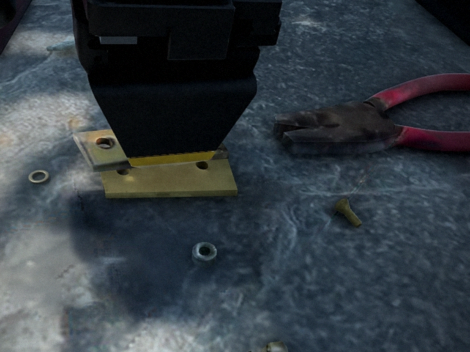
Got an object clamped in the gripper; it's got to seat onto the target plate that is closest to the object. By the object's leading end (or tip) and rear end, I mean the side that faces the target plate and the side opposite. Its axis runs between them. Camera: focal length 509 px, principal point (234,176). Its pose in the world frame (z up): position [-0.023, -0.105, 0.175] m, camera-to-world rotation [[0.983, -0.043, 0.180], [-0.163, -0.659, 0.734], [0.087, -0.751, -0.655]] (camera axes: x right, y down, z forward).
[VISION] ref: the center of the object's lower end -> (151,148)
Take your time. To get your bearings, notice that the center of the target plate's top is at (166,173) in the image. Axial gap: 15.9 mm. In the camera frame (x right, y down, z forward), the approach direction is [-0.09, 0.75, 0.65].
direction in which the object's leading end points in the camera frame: [-0.11, 0.75, 0.65]
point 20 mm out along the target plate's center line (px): (166,141)
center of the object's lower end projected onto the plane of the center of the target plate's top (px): (152,173)
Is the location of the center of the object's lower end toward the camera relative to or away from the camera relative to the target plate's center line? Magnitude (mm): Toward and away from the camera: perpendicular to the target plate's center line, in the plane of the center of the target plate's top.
toward, 0.2 mm
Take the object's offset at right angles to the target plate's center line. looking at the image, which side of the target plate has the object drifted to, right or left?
left
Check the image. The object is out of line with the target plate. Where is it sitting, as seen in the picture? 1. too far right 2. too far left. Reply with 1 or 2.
2
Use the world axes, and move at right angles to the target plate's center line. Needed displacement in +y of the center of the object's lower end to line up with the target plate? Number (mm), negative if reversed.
-0.2
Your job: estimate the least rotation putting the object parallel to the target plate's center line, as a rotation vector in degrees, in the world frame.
[0, -1, 0]
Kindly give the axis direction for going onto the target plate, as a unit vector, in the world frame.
[0.00, 0.00, -1.00]
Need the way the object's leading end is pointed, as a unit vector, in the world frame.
[-0.02, 0.00, -1.00]
